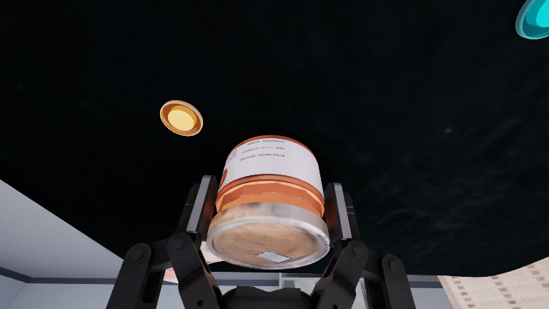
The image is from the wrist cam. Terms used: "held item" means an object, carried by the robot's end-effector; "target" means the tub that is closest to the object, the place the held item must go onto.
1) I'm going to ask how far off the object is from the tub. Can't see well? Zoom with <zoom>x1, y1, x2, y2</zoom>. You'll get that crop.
<zoom>190, 89, 410, 309</zoom>
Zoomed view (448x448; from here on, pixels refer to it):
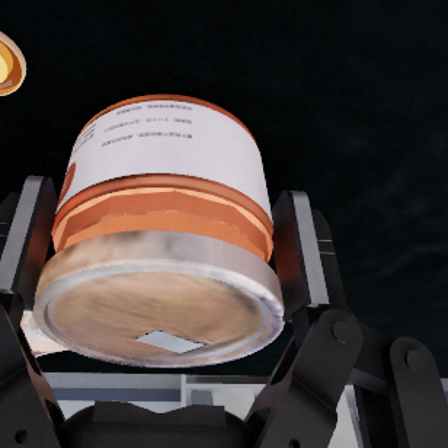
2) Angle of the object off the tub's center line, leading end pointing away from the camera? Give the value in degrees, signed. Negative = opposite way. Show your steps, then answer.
If it were straight, the object would be seen about 66° from end-on
It's seen about 65° from end-on
Its tail end leans 66 - 65 = 1° closer to the camera, so its leading end points farther from the camera
Answer: +1
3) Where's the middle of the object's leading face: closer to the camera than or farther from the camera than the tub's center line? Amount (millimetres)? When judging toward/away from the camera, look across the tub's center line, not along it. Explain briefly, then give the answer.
Leading end at (159, 296), tub at (161, 272)
Gap along the axis ≈ 6.9 mm
Pushed straight on, it lands at (160, 278)
Its miss has a component of 5.7 px farther from the camera
Scale that way ≈ 1.3 px/mm
Offset = 5.7 / 1.3 = 4.4 mm
Answer: farther, 4.4 mm
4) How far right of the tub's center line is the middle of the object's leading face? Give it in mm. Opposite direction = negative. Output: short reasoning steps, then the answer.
Leading end at (159, 296), tub at (161, 272)
Gap along the axis ≈ 6.9 mm
Pushed straight on, it lands at (160, 278)
Its miss has a component of 1.4 px left
Scale that way ≈ 2.71 px/mm
Offset = 1.4 / 2.71 = 0.5 mm
Answer: -0.5
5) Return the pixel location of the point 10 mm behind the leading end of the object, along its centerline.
(158, 325)
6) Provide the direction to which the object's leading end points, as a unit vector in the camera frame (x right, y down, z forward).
[0.02, -0.69, 0.73]
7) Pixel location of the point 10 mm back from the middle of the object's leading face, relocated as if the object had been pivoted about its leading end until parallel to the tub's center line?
(158, 325)
